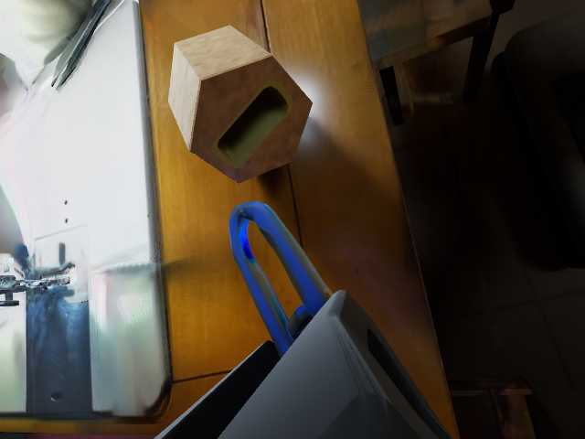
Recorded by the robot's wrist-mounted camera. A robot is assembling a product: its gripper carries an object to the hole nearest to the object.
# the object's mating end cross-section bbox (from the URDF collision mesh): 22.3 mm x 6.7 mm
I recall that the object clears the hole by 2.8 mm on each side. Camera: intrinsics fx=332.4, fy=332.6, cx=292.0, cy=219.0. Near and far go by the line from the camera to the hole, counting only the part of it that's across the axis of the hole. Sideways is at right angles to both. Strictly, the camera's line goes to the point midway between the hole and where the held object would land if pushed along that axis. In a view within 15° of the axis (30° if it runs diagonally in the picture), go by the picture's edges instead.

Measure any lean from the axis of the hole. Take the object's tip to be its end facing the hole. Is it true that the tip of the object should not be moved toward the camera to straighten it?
Yes
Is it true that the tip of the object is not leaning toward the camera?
No
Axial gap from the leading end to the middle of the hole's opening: 10 mm
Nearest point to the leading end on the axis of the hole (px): [264, 139]
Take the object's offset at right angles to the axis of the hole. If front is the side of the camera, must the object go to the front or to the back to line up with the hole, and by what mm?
To the front, 19 mm.
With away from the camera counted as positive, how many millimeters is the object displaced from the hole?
19 mm
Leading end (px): [240, 208]
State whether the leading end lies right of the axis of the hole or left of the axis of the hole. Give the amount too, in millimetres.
Left, 19 mm
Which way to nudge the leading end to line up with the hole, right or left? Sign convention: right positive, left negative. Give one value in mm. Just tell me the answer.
19
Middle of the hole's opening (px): [253, 126]
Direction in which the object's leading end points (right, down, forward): [-0.49, -0.76, 0.43]
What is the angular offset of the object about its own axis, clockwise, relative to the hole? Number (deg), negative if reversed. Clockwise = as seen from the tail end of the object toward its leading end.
-0.9
